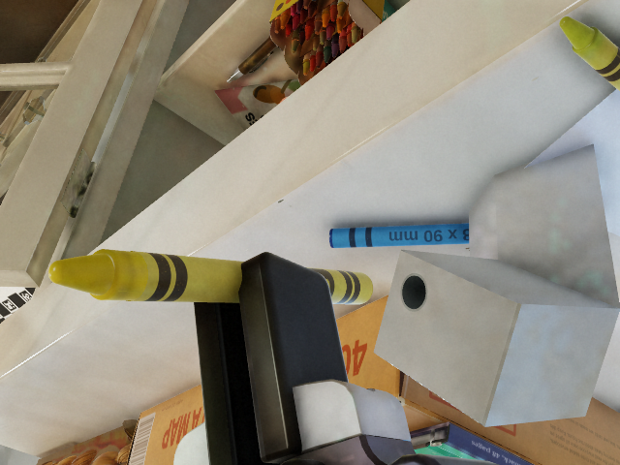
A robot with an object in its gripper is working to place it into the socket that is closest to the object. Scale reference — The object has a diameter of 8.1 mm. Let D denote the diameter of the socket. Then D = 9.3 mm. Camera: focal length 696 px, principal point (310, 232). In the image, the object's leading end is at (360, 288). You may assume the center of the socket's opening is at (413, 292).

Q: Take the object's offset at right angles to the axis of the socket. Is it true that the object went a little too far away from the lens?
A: No

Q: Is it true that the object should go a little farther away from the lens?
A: Yes

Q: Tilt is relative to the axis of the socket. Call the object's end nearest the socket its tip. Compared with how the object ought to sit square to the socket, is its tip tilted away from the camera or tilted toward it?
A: Away from the camera

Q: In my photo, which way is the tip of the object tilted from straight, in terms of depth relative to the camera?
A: Away from the camera

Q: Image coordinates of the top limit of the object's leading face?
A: (360, 272)

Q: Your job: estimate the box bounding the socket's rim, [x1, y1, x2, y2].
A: [402, 275, 425, 309]

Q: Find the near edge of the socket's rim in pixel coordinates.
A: (425, 293)

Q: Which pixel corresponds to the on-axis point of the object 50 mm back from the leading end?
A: (233, 281)

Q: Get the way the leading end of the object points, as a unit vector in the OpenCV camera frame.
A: [0.55, 0.09, 0.83]

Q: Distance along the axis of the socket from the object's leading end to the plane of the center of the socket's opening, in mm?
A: 22.5 mm

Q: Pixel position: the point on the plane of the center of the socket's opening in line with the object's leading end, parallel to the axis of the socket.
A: (423, 292)
